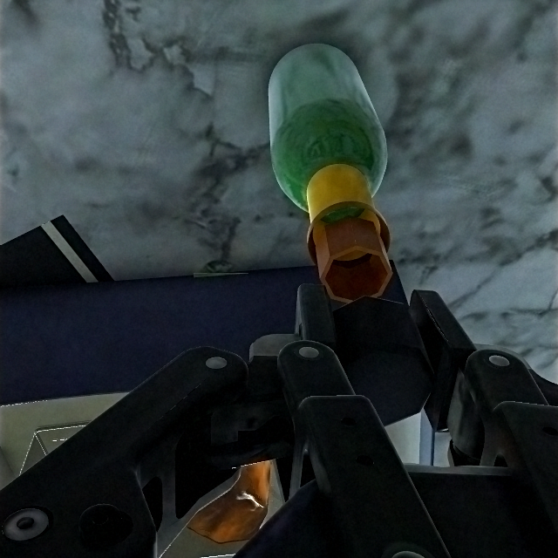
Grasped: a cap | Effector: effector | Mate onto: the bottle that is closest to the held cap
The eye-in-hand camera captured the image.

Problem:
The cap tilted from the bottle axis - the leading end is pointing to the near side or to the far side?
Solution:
Far side
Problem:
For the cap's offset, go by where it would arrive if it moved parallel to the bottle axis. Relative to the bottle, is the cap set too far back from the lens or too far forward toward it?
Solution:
Too far forward toward the lens, 1 mm.
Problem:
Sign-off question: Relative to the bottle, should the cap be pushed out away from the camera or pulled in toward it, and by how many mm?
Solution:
Out away from the camera, 1 mm
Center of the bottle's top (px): (356, 276)
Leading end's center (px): (367, 335)
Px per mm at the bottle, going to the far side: 2.7
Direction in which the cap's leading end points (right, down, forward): [-0.02, -0.52, 0.85]
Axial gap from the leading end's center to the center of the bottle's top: 28 mm
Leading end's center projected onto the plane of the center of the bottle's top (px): (354, 274)
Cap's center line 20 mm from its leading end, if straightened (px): (379, 389)
